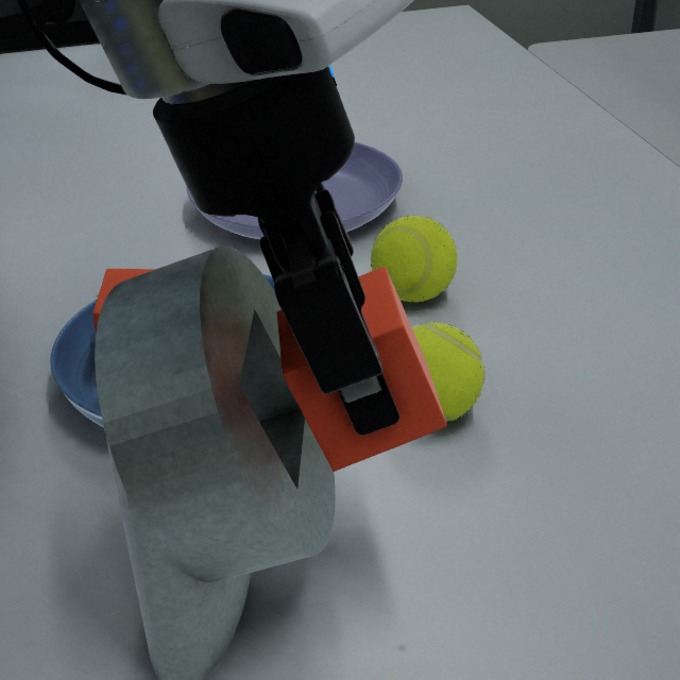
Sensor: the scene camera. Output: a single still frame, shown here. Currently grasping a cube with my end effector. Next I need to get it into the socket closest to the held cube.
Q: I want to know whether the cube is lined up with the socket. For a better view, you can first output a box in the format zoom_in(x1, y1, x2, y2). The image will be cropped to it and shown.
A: zoom_in(150, 250, 500, 600)
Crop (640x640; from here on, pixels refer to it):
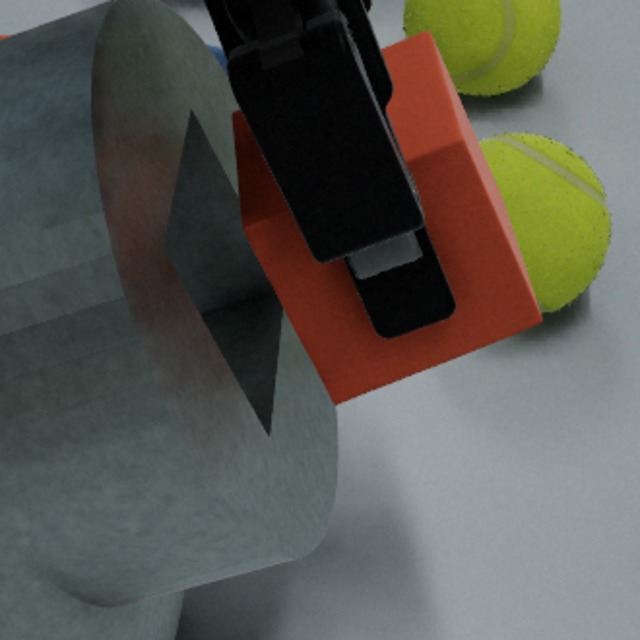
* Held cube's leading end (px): [281, 256]
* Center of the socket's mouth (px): [229, 269]
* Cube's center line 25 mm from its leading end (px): [366, 222]
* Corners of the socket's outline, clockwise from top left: [191, 107], [285, 286], [269, 438], [163, 248]
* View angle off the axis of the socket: 72 degrees
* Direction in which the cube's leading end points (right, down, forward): [-0.92, 0.37, 0.11]
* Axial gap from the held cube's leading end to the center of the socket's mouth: 15 mm
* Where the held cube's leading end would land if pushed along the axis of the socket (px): [229, 272]
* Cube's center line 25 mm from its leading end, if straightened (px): [367, 229]
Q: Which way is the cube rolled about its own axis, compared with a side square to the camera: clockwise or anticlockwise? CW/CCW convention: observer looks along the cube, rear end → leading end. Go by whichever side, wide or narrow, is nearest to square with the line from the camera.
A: Anticlockwise
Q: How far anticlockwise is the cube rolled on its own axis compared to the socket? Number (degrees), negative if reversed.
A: -1
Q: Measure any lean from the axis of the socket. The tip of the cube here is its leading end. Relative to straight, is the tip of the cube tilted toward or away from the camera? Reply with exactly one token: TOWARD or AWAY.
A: TOWARD
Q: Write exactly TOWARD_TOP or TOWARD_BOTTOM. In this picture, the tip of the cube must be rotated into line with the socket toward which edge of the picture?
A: TOWARD_TOP
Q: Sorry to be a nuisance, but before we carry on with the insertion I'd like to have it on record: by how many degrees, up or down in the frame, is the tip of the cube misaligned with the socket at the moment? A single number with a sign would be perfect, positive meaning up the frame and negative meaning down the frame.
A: -4°
